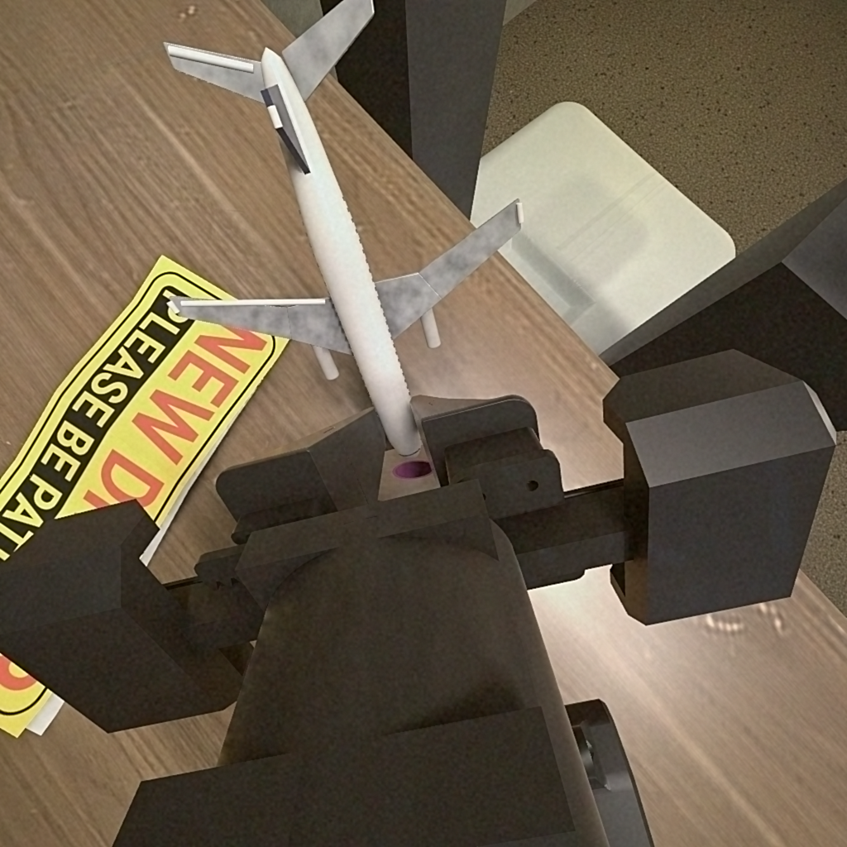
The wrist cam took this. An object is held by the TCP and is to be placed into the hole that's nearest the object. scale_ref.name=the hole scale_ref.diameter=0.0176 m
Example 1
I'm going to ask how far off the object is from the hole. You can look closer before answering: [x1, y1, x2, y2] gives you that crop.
[330, 360, 470, 500]
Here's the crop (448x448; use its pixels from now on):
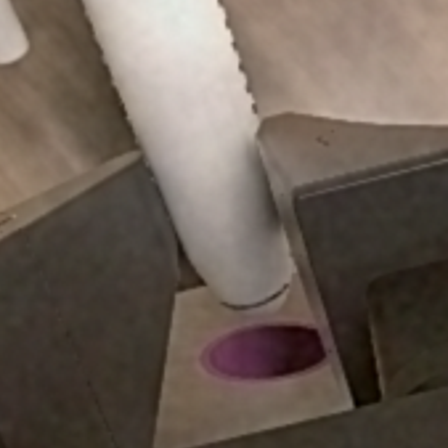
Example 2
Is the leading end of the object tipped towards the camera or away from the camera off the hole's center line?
away
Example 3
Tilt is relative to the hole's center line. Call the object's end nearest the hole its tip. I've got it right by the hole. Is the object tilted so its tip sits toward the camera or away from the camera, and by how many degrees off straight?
Tip away from the camera, 17.6°
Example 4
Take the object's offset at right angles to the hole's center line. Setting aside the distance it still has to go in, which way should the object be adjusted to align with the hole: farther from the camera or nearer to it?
Nearer
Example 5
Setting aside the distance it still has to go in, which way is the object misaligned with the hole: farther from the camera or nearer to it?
Farther
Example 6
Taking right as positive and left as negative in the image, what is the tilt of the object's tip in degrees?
10.5°
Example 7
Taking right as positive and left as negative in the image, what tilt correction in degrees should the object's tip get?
-10.5°
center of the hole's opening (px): (270, 350)
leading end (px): (264, 312)
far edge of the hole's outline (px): (267, 325)
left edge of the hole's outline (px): (208, 358)
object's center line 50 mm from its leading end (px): (154, 15)
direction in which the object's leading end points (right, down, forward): [0.25, 0.77, 0.58]
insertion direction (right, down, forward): [0.10, 0.94, 0.31]
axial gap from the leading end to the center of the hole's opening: 4.1 mm
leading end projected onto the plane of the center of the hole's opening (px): (267, 338)
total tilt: 20.4°
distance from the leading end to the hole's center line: 4.5 mm
